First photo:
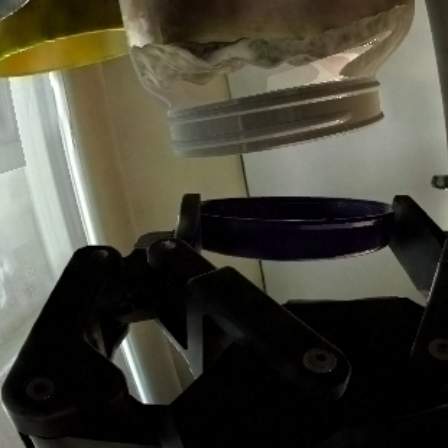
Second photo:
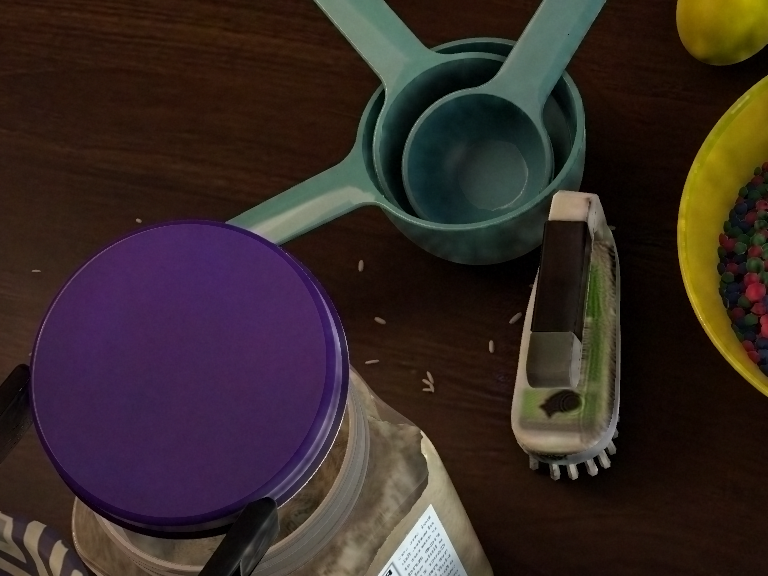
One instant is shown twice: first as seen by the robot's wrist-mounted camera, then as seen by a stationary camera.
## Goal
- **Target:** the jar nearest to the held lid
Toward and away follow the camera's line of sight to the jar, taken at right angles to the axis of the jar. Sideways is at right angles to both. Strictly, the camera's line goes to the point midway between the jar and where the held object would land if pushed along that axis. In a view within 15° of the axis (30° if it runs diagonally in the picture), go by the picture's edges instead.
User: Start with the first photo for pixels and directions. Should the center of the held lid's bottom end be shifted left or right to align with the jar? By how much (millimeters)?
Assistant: 0 mm
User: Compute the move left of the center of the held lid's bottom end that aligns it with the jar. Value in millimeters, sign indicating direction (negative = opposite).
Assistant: 0
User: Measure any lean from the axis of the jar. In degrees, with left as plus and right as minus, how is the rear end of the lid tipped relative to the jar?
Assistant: +9°
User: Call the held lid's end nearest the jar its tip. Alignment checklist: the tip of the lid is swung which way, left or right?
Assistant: right
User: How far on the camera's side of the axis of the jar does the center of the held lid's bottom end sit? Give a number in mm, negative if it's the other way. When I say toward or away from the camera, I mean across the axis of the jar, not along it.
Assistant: -4
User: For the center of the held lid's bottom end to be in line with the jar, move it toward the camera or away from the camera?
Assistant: Toward
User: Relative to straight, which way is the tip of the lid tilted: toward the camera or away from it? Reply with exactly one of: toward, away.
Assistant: away
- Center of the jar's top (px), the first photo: (277, 134)
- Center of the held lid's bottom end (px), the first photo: (289, 205)
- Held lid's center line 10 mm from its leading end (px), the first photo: (289, 227)
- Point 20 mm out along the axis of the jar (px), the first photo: (285, 181)
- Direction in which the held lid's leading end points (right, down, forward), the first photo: [0.00, -1.00, -0.02]
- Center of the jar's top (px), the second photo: (218, 437)
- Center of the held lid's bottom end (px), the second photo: (191, 379)
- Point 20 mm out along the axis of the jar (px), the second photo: (198, 410)
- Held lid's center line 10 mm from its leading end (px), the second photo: (182, 371)
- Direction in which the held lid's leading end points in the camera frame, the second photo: [0.15, 0.29, 0.95]
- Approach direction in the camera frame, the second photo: [0.22, 0.49, 0.84]
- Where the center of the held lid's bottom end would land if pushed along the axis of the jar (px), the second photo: (223, 425)
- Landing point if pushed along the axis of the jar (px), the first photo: (278, 133)
